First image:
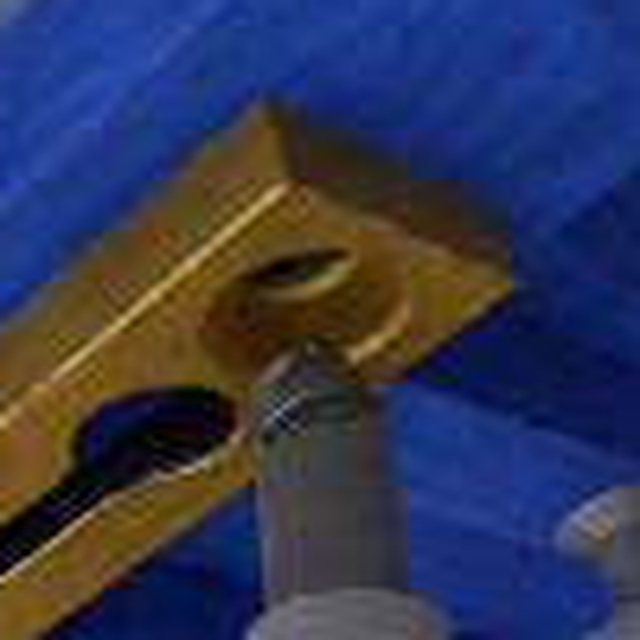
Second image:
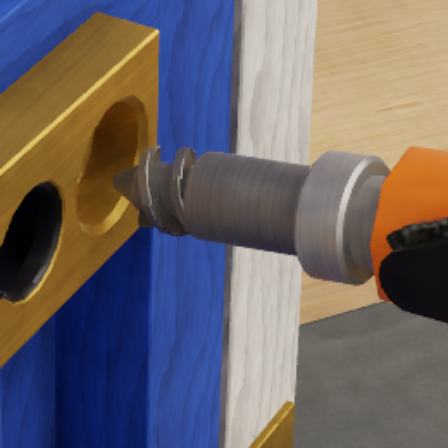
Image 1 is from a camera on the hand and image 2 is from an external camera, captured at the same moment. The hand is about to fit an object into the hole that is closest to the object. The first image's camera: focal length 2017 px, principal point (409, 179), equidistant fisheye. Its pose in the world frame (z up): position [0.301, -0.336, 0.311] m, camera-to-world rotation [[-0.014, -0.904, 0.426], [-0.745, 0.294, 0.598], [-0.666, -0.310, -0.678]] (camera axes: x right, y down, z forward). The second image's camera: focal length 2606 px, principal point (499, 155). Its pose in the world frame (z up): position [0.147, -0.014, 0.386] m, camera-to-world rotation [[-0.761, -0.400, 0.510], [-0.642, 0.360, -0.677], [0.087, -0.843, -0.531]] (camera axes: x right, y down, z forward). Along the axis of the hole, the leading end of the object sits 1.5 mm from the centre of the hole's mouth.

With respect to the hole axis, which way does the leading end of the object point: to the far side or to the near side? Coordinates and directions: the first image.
Far side
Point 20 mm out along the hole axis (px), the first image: (359, 507)
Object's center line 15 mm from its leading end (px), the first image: (327, 476)
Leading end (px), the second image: (115, 181)
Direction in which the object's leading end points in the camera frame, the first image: [-0.12, -0.72, 0.69]
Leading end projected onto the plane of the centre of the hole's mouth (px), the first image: (308, 325)
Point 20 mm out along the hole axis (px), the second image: (243, 205)
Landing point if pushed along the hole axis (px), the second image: (105, 178)
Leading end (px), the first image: (312, 339)
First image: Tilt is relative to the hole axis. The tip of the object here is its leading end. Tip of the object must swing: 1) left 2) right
1
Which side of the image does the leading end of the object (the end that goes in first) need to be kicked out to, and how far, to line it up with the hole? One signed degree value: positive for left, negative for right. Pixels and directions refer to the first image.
7°
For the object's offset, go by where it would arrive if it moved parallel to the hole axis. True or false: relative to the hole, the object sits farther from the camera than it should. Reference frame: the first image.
True
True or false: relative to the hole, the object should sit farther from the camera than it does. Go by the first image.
False
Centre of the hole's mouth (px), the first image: (307, 314)
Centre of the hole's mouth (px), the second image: (110, 165)
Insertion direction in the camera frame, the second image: [-0.92, -0.27, 0.27]
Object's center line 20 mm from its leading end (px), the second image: (246, 201)
